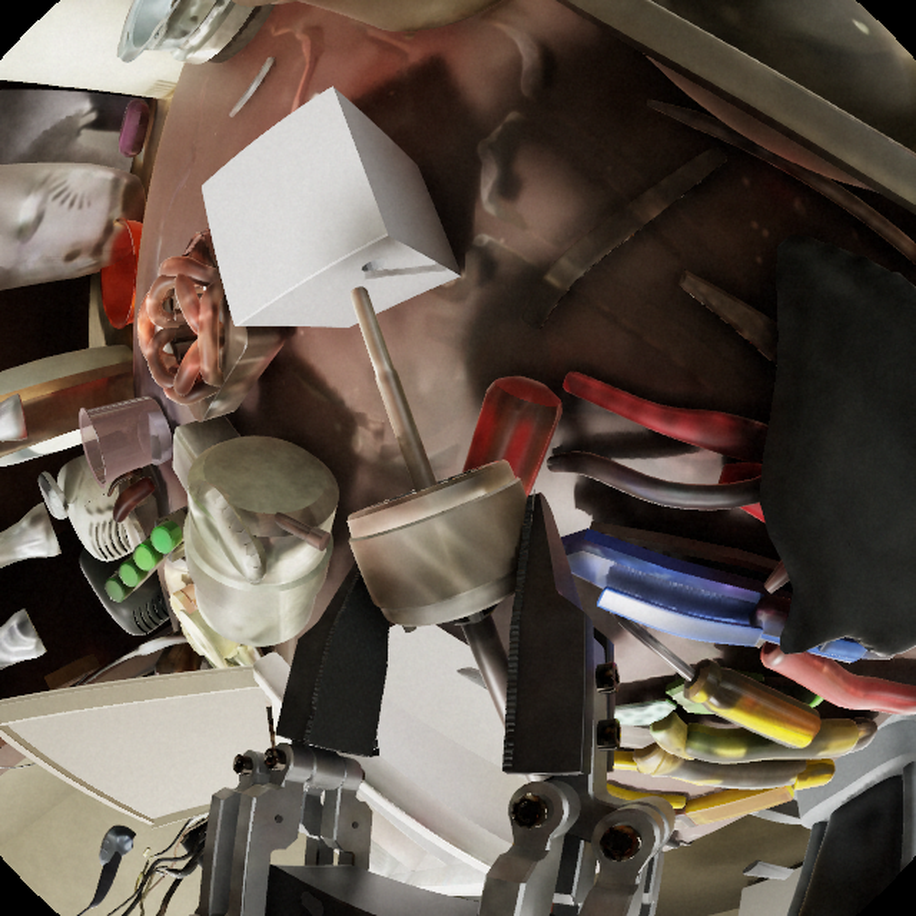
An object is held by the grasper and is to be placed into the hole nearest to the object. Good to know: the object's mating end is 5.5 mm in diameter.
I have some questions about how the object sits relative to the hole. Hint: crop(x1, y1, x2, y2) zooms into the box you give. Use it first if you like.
crop(270, 230, 430, 390)
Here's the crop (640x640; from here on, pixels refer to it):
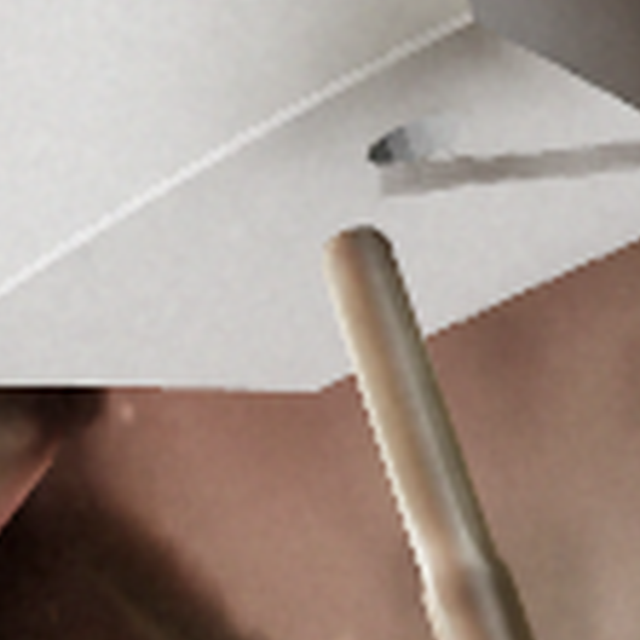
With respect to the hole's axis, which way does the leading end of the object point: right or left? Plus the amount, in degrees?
right, 1 degree
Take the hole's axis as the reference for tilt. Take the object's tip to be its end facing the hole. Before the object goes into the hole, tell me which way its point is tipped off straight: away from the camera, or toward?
Away
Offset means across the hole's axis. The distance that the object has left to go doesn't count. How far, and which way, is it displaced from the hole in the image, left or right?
6 mm left
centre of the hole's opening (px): [420, 139]
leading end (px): [352, 241]
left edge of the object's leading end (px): [317, 254]
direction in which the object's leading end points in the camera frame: [-0.34, -0.94, 0.02]
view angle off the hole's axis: 70 degrees
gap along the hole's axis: 4 mm
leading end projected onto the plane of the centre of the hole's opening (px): [332, 184]
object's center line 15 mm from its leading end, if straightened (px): [425, 449]
